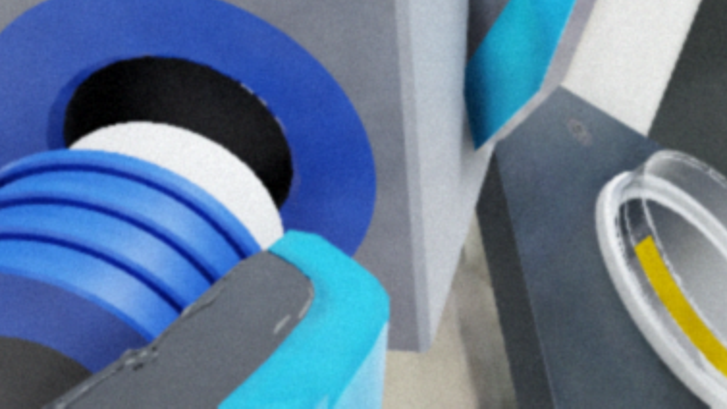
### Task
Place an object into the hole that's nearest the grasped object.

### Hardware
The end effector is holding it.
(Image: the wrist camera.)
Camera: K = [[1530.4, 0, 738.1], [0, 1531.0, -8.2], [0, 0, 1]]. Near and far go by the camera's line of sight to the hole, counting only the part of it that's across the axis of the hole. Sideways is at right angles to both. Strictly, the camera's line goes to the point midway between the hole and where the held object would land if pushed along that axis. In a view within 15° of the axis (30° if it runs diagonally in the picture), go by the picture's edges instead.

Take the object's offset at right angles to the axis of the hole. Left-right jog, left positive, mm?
4 mm
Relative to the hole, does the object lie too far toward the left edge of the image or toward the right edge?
It lies too far toward the right edge.
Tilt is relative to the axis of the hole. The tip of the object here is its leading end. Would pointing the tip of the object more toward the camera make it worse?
No
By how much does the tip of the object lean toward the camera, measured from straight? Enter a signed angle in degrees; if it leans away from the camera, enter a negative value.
-2°
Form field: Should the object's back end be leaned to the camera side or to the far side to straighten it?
The back end should be leaned 2° to the far side.
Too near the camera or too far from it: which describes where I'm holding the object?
Too near the camera.
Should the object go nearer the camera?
No
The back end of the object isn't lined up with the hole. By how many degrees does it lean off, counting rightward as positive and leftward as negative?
-4°
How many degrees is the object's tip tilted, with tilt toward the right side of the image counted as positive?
4°
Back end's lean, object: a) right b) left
b
